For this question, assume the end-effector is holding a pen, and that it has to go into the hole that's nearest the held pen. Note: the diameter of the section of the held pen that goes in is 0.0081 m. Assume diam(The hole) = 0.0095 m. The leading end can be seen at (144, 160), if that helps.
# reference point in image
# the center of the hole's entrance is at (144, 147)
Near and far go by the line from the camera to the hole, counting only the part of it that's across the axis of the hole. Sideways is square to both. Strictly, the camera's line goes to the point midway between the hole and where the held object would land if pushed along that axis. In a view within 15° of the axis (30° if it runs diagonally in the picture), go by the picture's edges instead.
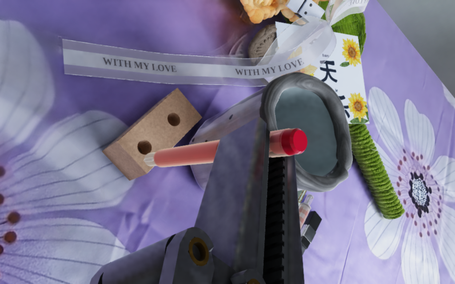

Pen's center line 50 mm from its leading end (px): (189, 154)
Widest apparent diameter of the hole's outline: 15 px
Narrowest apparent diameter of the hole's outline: 14 px
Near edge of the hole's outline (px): (138, 150)
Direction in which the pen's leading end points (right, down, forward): [-0.63, 0.10, 0.77]
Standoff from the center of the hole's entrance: 2 mm
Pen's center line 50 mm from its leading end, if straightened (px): (183, 141)
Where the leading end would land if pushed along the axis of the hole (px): (143, 161)
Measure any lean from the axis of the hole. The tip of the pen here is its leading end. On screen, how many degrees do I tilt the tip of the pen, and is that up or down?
8°, down
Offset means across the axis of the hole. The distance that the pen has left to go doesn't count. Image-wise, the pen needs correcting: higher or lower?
Higher
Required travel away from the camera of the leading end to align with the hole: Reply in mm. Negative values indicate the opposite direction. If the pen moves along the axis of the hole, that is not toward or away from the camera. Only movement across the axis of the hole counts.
5
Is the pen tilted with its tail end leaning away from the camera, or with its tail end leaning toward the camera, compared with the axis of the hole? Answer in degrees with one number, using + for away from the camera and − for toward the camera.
0
